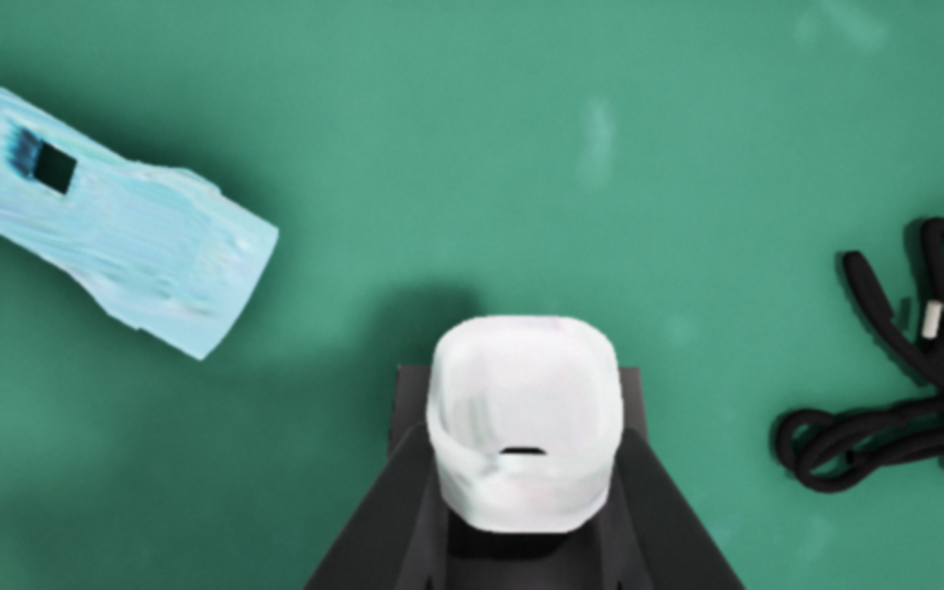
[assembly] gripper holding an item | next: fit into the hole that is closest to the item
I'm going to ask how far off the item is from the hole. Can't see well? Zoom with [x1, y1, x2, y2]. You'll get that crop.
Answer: [260, 180, 670, 590]
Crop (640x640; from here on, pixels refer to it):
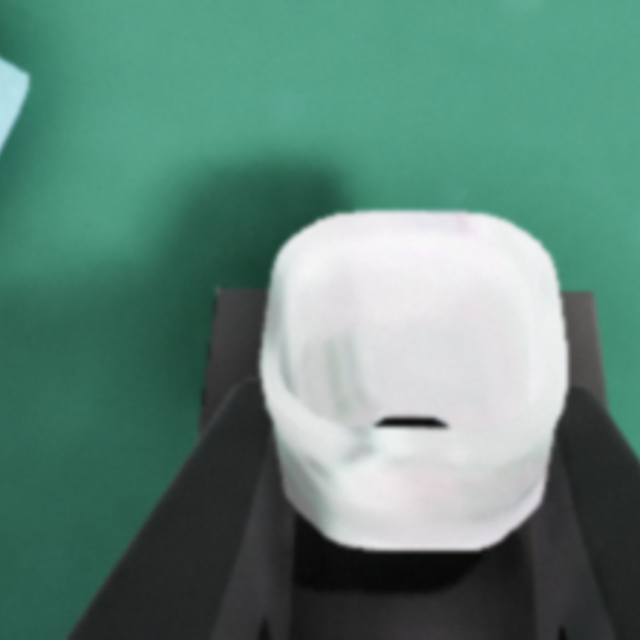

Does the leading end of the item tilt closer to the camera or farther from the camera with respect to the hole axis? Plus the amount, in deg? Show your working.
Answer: If it were straight, the item would be seen about 23° from end-on
It's seen about 33° from end-on
Its rear end leans 33 - 23 = 10° farther from the camera, so its leading end points closer to the camera
Final answer: 10 degrees closer

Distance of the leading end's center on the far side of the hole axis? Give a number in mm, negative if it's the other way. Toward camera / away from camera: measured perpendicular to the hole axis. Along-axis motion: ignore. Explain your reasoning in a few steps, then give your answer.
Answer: Leading end at (411, 453), hole at (372, 472)
Gap along the axis ≈ 10.9 mm
Pushed straight in, it lands at (411, 505)
Its miss has a component of 32.6 px closer to the camera
Scale that way ≈ 11.28 px/mm
Offset = 32.6 / 11.28 = 2.9 mm
Final answer: -2.9

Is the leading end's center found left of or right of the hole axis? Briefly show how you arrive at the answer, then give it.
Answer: Leading end at (411, 453), hole at (372, 472)
Gap along the axis ≈ 10.9 mm
Pushed straight in, it lands at (411, 505)
Its miss has a component of 38.2 px right
Scale that way ≈ 11.62 px/mm
Offset = 38.2 / 11.62 = 3.3 mm
Final answer: Right

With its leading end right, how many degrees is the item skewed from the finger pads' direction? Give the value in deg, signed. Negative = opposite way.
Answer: 0
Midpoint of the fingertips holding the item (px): (412, 434)
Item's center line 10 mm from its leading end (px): (412, 374)
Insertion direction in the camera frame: [0.05, 0.61, 0.79]
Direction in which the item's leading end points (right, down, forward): [0.05, 0.73, 0.68]
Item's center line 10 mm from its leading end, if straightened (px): (412, 395)
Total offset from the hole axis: 4.4 mm
